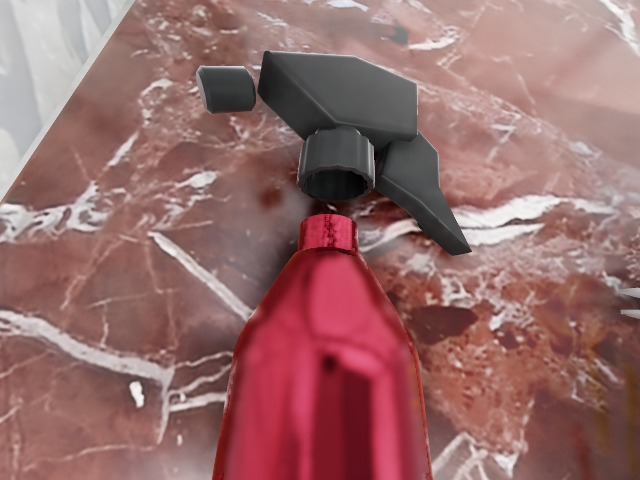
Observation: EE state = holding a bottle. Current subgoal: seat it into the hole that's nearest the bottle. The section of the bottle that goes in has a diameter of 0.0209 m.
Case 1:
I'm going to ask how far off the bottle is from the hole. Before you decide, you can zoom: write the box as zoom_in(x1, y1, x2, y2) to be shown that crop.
zoom_in(160, 60, 540, 440)
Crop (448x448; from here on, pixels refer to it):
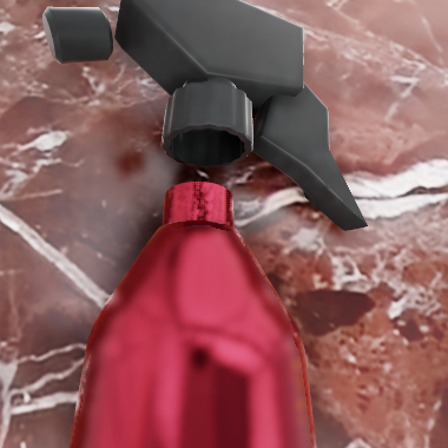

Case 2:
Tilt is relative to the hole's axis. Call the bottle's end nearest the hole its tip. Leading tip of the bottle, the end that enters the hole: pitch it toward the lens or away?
Toward the lens

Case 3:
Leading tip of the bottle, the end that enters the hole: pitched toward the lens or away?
Away

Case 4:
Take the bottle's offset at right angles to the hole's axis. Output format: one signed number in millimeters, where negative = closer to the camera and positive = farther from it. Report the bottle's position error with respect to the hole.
6

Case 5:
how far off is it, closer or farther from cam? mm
farther, 6 mm
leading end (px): (198, 198)
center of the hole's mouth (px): (206, 149)
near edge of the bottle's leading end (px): (198, 181)
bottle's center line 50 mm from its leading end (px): (193, 388)
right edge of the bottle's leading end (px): (233, 199)
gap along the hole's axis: 14 mm
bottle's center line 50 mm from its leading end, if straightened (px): (190, 381)
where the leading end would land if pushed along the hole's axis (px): (200, 157)
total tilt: 9 deg
